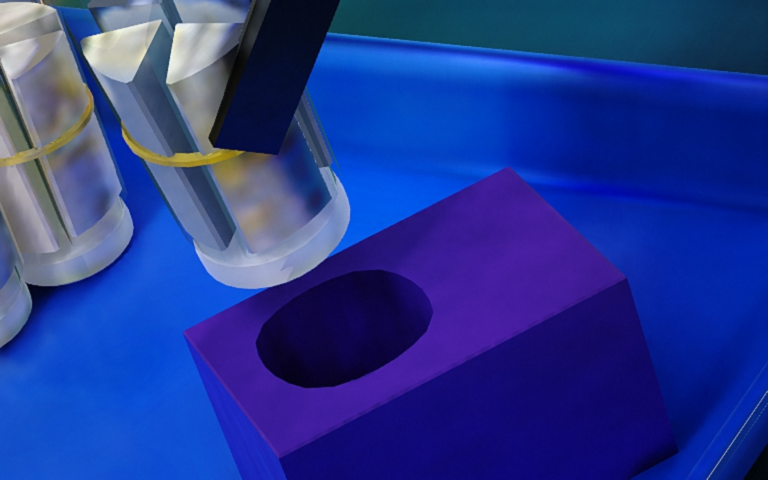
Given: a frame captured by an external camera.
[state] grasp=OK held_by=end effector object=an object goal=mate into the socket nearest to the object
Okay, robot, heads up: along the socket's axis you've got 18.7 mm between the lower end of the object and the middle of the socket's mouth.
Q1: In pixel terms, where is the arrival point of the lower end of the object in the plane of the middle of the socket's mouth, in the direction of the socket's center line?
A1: (300, 297)

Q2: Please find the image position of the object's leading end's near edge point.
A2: (295, 282)

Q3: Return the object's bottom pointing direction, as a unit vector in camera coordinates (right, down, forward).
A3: [0.32, 0.69, 0.65]

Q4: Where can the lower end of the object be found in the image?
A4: (277, 234)

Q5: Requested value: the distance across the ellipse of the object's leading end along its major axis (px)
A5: 158 px

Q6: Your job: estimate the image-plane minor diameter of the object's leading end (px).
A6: 99 px

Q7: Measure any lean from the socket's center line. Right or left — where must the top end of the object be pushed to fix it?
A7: It must be pushed to the right.

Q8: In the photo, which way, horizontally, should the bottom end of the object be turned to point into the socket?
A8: Left

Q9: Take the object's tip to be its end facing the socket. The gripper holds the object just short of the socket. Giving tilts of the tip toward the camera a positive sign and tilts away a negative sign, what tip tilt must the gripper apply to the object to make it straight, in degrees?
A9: +7°

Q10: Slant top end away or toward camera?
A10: away

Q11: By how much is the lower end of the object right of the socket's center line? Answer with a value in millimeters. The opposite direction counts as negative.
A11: -6.9

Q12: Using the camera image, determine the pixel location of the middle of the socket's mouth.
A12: (343, 327)

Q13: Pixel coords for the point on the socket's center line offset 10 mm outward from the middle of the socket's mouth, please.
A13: (331, 293)

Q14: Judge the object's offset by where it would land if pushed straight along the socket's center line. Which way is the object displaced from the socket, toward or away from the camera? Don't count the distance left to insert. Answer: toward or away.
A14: away

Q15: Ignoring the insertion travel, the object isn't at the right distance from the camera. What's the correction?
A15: Bring it closer to the camera.
